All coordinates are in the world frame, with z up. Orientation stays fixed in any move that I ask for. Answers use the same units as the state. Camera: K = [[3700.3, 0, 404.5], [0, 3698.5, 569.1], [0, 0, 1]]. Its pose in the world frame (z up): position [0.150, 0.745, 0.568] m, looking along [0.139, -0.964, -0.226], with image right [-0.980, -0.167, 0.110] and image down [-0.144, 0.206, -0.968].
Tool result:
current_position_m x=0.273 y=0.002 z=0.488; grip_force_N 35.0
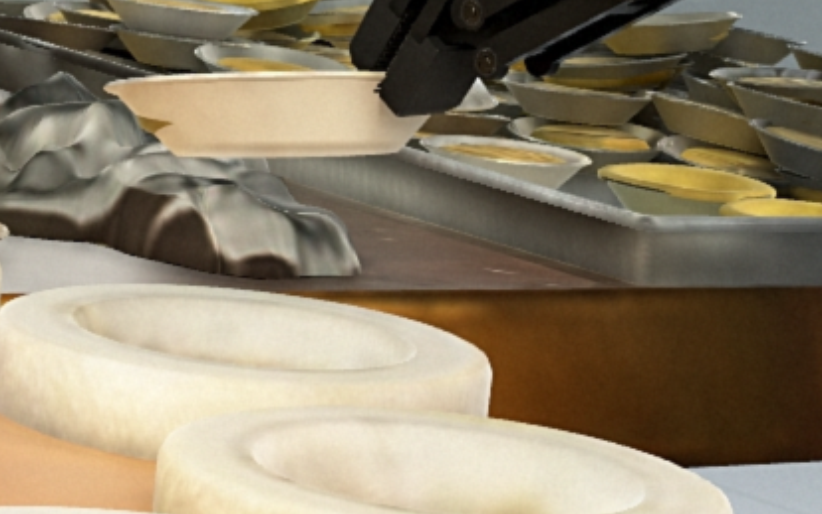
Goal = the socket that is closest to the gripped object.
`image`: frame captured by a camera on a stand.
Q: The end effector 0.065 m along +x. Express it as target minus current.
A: x=0.065 y=0.000 z=0.000
